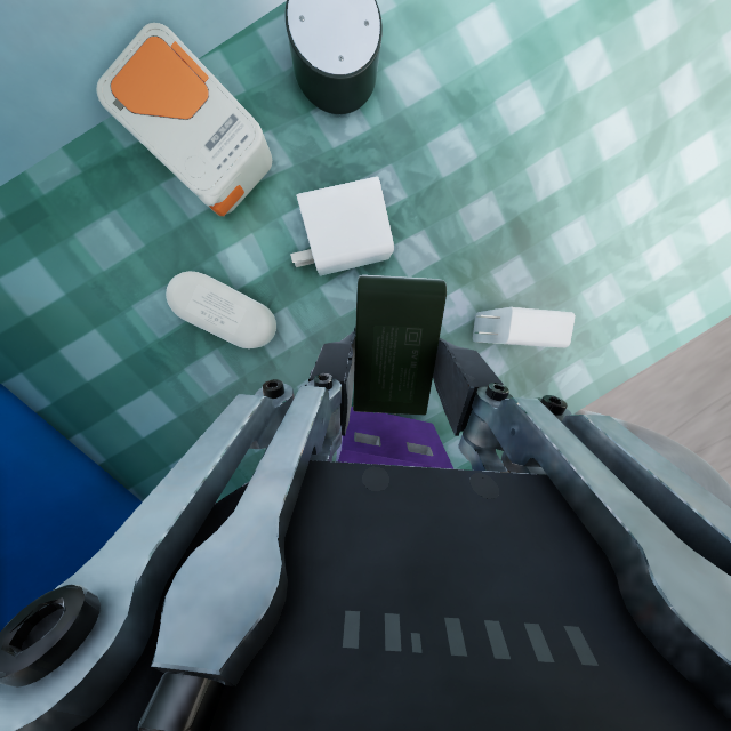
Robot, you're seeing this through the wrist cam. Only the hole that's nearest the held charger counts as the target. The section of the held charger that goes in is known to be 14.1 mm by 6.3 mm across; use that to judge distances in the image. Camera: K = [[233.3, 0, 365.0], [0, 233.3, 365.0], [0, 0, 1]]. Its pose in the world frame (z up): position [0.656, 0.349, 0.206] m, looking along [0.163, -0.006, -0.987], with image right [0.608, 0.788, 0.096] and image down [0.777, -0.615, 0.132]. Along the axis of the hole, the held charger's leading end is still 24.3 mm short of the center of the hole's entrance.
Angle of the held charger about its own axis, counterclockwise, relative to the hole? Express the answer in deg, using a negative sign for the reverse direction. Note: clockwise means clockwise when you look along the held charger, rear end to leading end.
-3
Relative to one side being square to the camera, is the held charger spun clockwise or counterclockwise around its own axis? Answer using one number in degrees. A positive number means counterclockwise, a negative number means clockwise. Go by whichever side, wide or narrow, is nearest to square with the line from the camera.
6
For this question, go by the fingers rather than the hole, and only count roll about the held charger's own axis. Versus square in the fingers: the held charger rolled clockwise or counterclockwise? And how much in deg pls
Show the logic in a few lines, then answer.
Across its leading end, its midline runs from (373, 410) to (395, 411)
Square in the fingers, that would run from (373, 410) to (395, 412)
So it's rolled about 1° counterclockwise
Answer: 1° counterclockwise
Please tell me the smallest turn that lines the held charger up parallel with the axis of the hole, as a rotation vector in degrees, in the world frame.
[-1, 4, -12]
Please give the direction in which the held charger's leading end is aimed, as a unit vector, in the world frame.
[0.75, -0.61, -0.25]
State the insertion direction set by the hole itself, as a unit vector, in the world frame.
[0.59, -0.75, -0.29]
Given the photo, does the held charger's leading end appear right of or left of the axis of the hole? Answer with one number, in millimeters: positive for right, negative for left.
4.2
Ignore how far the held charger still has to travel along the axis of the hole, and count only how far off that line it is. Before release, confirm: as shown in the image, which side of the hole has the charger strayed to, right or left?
Right
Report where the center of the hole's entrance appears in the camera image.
(367, 439)
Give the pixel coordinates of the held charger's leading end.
(384, 411)
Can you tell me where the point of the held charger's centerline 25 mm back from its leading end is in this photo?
(387, 375)
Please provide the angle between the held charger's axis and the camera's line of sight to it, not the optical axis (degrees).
58
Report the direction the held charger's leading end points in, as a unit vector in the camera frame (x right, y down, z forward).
[-0.05, 0.93, 0.37]
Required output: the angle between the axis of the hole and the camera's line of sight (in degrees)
51
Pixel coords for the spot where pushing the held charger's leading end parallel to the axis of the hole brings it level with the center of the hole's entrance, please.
(373, 440)
